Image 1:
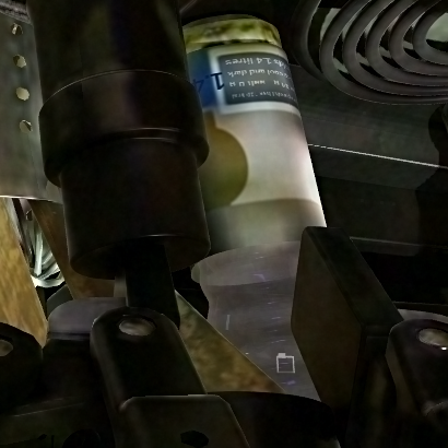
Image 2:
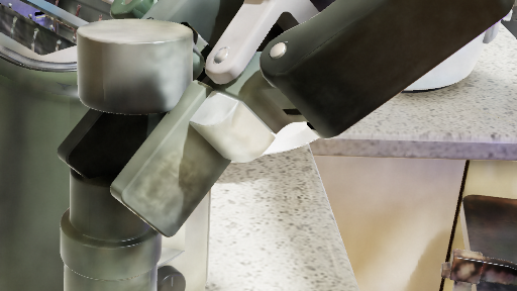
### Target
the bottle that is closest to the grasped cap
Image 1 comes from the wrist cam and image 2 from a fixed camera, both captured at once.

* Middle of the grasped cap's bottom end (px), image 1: (239, 409)
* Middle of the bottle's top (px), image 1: (140, 259)
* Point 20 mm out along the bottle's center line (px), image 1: (157, 376)
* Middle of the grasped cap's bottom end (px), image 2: (135, 99)
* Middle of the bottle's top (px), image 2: (113, 166)
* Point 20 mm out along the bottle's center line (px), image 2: (114, 103)
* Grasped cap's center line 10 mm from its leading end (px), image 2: (135, 63)
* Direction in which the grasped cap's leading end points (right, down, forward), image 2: [-0.04, 0.95, 0.31]
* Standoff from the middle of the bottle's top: 26.5 mm
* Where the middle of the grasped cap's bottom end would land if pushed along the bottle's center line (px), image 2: (132, 186)
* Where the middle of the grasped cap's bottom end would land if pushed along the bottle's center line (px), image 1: (211, 253)
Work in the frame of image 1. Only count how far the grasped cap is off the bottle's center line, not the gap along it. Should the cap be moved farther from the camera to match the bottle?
No
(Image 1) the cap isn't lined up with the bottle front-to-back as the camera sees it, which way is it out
back, away from the camera
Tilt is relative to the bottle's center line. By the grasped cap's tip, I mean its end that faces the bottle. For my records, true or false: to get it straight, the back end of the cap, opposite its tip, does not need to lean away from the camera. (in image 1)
False
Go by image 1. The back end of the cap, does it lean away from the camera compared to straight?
No
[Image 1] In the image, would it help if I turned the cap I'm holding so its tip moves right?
No
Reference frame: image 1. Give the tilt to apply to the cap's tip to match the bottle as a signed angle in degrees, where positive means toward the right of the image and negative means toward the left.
-7.8°
